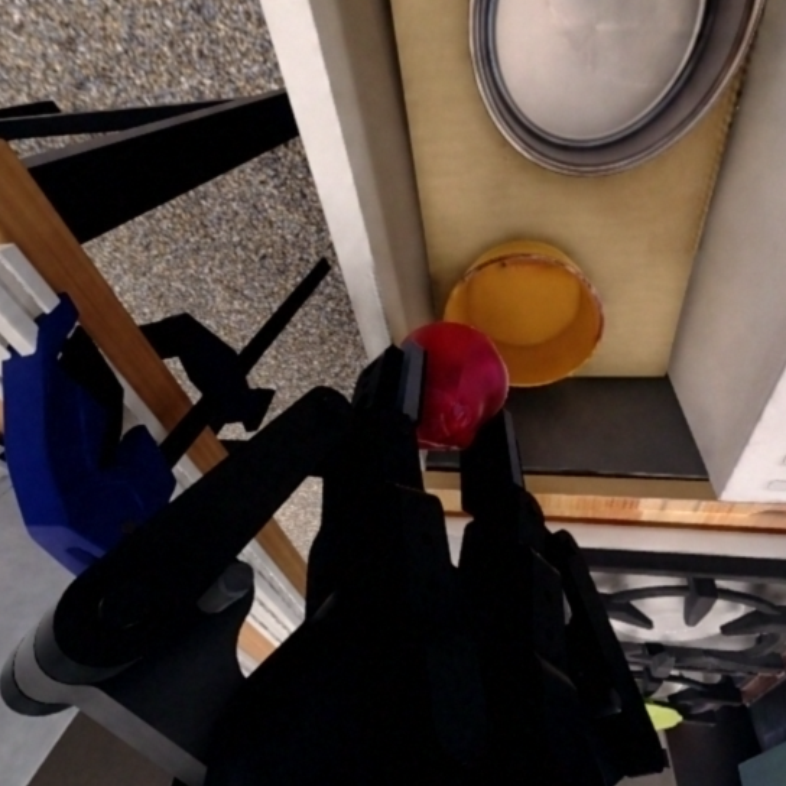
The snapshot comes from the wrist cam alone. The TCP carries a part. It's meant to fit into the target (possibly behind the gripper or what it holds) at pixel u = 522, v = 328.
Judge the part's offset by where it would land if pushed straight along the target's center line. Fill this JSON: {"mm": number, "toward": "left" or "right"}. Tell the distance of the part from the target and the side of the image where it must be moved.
{"mm": 31.0, "toward": "right"}

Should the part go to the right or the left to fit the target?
It should go to the right.

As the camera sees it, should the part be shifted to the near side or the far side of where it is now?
the far side

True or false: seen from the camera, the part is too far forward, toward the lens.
True

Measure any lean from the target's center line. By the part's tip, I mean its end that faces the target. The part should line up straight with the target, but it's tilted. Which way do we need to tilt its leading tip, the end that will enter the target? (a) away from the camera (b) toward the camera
b

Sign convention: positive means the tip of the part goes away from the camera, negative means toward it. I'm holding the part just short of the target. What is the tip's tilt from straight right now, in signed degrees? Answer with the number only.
5
